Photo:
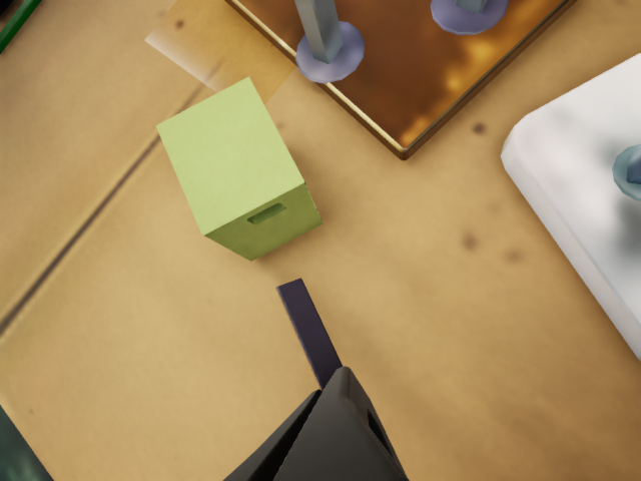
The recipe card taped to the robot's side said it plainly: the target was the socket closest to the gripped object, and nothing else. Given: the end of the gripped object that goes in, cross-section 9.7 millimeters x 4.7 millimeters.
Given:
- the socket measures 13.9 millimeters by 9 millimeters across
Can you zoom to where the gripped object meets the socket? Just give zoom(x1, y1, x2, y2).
zoom(180, 170, 400, 390)
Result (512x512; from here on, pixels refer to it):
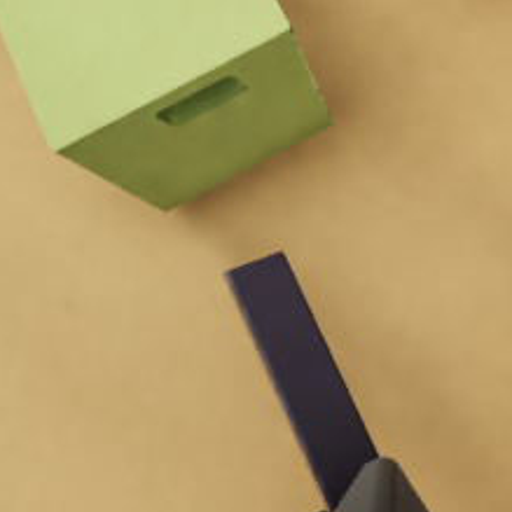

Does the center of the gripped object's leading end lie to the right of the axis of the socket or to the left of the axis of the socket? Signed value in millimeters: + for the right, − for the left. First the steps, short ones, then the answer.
Leading end at [251, 261], socket at [202, 102]
Gap along the axis ≈ 26.2 mm
Pushed straight in, it lands at [178, 105]
Its miss has a component of 23.3 px to the left
Scale that way ≈ 6.66 px/mm
Offset = 23.3 / 6.66 = 3.5 mm
So: -3.5

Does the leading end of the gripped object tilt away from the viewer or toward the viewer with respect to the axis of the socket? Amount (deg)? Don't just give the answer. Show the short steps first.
If it were straight, the gripped object would be seen about 78° from end-on
It's seen about 78° from end-on
Its back end leans 78 - 78 = 0°
So: 0°

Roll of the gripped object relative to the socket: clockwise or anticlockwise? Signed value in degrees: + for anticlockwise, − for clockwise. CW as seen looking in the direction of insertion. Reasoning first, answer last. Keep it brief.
Across its leading end, its midline runs from [221, 272] to [281, 249]
Matched to the socket, that would run from [222, 275] to [281, 246]
So it's rolled about 26° clockwise
So: -26

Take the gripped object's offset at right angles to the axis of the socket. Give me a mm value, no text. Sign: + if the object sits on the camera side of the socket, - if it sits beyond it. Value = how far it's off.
2.8

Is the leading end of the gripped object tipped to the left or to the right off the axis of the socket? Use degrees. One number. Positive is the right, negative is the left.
1

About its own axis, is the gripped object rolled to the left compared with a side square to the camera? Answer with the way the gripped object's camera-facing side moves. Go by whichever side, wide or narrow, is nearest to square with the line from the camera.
no
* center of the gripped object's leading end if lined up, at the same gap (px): [275, 253]
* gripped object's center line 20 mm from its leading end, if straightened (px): [314, 391]
